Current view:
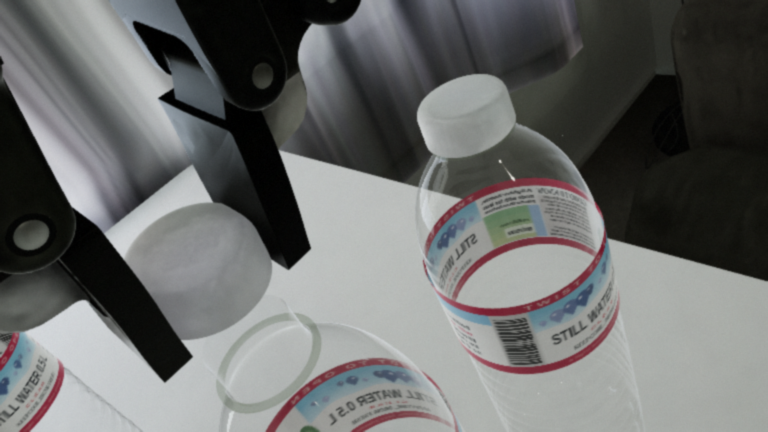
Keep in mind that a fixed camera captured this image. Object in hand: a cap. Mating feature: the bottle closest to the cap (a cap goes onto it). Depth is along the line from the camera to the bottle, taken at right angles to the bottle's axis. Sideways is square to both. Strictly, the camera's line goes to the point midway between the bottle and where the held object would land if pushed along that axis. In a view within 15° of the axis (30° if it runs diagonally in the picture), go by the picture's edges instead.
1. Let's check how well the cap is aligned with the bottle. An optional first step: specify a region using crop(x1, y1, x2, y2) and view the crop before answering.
crop(120, 182, 370, 432)
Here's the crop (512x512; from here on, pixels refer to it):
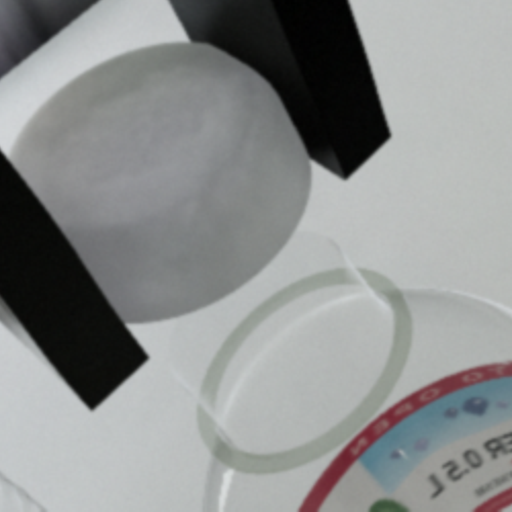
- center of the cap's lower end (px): [180, 208]
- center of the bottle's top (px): [257, 308]
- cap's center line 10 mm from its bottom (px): [141, 145]
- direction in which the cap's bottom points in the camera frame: [0.16, 0.70, 0.70]
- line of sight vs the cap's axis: 46.1 degrees
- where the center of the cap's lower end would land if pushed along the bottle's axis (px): [261, 306]

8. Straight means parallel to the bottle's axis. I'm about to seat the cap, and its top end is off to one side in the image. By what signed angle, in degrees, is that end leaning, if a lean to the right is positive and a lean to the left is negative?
5.9°

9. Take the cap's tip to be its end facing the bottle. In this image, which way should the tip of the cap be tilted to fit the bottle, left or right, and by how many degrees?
Right, 5.9 degrees

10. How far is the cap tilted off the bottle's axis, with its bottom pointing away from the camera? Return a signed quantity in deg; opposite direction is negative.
12.7

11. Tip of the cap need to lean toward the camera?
Yes
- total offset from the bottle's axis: 0.6 mm
